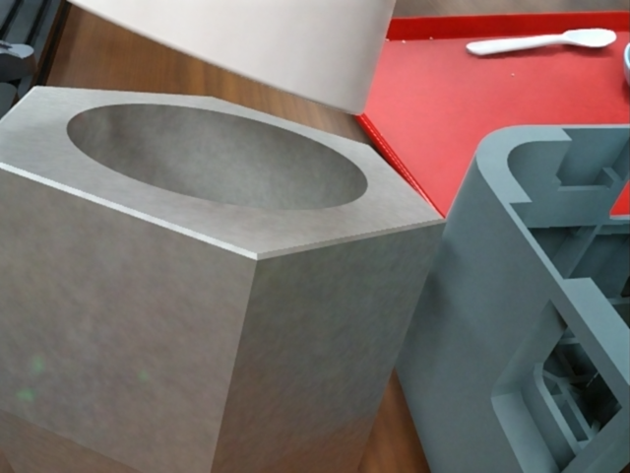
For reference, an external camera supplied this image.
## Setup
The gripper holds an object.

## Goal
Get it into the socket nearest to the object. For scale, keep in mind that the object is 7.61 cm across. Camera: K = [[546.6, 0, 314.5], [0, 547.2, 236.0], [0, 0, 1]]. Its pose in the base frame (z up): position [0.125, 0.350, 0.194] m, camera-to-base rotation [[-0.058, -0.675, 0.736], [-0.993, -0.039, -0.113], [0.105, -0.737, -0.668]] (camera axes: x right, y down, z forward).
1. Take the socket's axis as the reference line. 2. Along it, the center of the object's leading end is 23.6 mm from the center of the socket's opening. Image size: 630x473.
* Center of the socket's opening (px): (226, 147)
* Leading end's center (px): (220, 56)
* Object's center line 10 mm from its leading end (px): (233, 16)
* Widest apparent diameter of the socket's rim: 305 px
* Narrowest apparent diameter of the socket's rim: 89 px
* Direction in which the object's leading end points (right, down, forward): [-0.37, 0.88, 0.28]
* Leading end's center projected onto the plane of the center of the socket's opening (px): (205, 147)
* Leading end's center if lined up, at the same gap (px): (242, 59)

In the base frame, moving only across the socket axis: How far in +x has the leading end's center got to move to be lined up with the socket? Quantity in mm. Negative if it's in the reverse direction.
3.2

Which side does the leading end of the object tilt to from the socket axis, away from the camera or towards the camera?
Towards

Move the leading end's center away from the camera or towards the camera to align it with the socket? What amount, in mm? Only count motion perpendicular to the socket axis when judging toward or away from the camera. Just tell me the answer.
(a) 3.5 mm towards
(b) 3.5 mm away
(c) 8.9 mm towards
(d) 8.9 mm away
b

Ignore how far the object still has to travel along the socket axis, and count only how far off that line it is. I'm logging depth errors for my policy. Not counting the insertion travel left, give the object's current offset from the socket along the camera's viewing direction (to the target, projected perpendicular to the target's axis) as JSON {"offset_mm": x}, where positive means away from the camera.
{"offset_mm": -3.5}

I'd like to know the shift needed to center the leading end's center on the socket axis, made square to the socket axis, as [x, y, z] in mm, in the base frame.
[3.2, -5.3, -1.8]

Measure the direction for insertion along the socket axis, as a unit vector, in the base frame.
[-0.29, 0.15, -0.94]

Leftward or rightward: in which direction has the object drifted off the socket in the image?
Leftward

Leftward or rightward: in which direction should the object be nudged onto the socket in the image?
Rightward
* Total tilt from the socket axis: 10 deg
